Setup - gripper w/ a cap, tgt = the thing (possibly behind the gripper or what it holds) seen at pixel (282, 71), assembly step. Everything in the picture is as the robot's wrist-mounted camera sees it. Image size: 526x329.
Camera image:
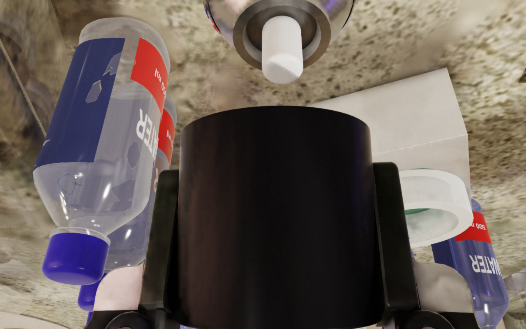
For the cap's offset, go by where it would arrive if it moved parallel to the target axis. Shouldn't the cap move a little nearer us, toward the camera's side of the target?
Yes

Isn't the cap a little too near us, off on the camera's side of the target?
No

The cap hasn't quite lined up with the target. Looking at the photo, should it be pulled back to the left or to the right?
It should be pulled back to the right.

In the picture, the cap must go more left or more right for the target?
More right

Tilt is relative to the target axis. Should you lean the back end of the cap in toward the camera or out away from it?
toward

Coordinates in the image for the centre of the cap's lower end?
(274, 138)

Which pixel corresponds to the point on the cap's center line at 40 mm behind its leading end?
(277, 288)

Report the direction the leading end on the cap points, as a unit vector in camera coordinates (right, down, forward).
[-0.01, -0.97, 0.23]

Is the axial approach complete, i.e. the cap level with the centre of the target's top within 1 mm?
No

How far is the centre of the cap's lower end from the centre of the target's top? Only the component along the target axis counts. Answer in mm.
19 mm

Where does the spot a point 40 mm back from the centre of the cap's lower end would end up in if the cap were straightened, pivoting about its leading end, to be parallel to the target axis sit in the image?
(276, 282)

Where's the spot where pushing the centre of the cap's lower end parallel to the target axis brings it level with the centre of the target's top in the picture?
(274, 86)
